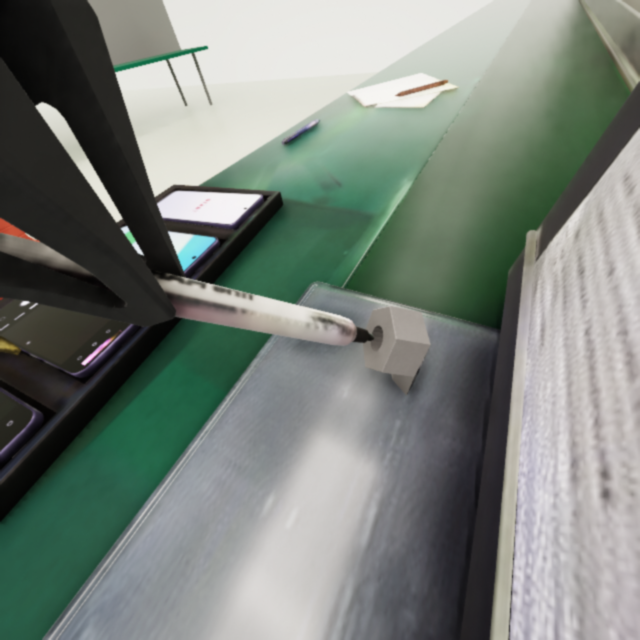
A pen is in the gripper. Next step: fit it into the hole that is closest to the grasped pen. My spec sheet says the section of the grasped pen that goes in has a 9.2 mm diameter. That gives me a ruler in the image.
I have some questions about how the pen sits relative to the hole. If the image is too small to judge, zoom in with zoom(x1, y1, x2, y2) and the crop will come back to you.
zoom(320, 290, 420, 390)
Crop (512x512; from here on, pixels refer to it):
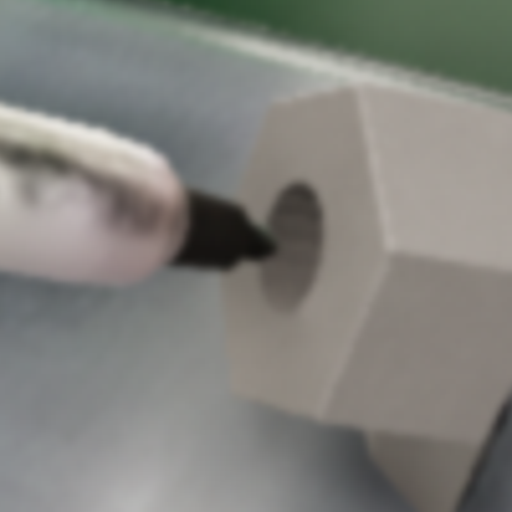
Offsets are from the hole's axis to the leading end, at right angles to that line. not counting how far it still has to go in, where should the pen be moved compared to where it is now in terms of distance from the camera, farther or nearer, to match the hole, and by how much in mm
nearer, 3.1 mm
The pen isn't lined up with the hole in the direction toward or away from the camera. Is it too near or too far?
Too far
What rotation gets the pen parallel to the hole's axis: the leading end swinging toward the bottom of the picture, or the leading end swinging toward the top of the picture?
Up
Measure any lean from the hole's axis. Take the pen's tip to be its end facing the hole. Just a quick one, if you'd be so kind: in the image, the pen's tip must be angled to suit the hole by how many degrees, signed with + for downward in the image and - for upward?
-1.9°
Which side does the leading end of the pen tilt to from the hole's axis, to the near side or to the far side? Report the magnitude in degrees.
13.4° to the far side
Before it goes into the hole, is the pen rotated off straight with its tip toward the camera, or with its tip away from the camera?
It's rotated with its tip away from the camera.
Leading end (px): (272, 246)
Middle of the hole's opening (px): (289, 247)
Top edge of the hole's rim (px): (300, 180)
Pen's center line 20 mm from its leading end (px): (128, 215)
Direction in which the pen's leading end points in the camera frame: [0.88, 0.20, 0.44]
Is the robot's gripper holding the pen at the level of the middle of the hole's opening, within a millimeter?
Yes
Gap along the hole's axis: 0.6 mm
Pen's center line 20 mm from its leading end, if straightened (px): (109, 218)
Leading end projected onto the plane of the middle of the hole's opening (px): (277, 246)
